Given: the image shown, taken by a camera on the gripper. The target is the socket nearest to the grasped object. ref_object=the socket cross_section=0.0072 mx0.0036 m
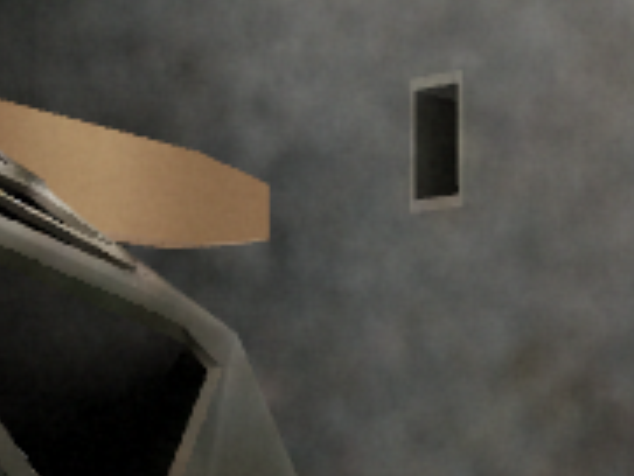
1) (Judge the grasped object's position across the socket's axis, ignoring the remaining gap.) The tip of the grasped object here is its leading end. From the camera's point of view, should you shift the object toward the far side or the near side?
The far side
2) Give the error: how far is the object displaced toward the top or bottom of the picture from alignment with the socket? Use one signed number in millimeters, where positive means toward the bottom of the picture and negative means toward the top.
+6.8 mm
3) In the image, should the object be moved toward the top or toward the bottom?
Top
